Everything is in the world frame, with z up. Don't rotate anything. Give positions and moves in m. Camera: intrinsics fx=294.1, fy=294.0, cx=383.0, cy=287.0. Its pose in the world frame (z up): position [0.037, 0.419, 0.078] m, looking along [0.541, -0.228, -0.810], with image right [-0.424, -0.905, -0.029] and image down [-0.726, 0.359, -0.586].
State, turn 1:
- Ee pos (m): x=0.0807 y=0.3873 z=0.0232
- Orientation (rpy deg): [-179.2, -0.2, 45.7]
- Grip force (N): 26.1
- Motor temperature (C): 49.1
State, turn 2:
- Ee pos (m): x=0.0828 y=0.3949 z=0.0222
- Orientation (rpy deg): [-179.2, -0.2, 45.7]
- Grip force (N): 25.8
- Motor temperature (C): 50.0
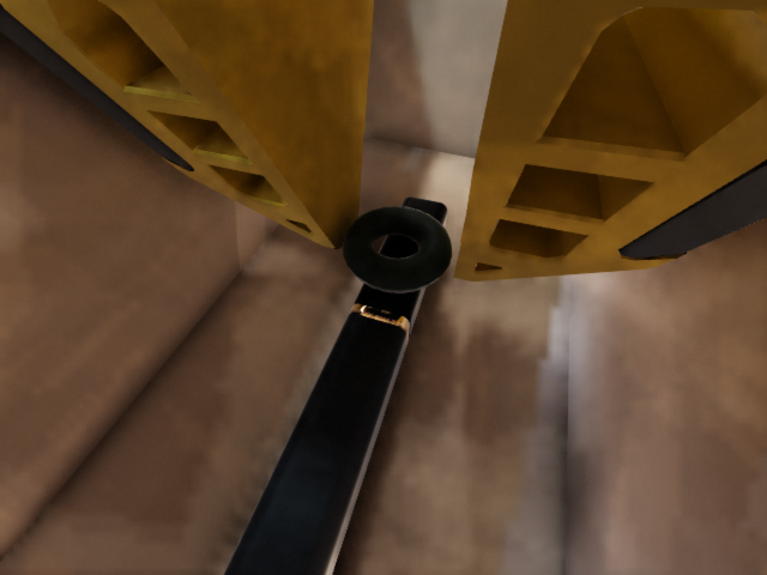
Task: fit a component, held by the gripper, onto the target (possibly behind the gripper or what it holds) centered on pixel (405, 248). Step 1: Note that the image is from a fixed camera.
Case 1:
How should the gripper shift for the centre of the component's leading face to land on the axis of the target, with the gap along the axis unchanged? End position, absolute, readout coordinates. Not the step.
x=0.0874 y=0.3898 z=0.0222

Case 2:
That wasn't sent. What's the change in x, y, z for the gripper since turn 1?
x=0.0021 y=0.0076 z=-0.0010
